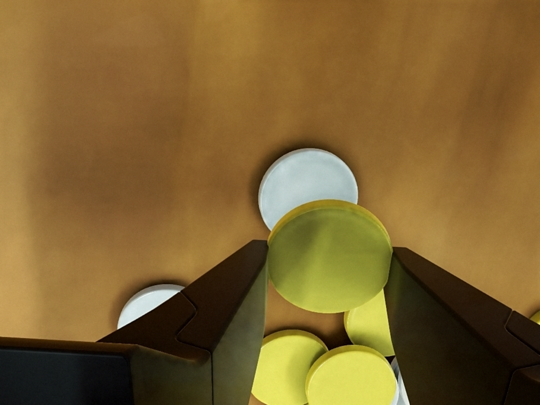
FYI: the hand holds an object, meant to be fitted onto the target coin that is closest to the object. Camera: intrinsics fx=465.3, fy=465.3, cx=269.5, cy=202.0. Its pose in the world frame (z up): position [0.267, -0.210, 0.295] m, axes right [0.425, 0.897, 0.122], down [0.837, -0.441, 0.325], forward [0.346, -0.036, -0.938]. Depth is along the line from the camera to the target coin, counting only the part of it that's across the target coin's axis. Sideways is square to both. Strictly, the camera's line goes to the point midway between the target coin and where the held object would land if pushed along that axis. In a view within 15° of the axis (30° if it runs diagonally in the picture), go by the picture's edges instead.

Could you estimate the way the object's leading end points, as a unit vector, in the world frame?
[-0.03, 0.22, -0.98]
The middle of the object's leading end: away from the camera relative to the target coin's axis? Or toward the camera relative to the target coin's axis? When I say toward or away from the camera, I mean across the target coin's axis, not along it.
Away
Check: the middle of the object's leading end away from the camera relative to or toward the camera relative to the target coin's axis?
Away
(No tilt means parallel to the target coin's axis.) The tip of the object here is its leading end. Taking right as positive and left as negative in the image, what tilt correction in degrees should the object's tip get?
-13°
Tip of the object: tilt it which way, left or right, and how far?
13° to the left
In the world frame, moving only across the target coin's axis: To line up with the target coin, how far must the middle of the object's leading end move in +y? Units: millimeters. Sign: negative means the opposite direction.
+2.7
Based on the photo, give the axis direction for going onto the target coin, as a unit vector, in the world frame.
[0.00, 0.00, -1.00]
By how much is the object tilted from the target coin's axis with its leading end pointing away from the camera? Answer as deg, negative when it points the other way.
-1
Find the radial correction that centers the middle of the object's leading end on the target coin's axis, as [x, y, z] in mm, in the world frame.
[-2.8, 2.7, 0.0]
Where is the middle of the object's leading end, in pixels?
[327, 254]
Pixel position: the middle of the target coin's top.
[309, 200]
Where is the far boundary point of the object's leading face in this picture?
[354, 299]
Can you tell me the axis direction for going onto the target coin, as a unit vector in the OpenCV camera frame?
[-0.12, -0.33, 0.94]
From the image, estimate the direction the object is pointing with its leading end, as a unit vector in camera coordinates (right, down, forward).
[0.06, -0.44, 0.90]
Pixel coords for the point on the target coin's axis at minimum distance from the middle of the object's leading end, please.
[334, 239]
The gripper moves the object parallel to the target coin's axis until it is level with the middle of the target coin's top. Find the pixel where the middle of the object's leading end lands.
[304, 212]
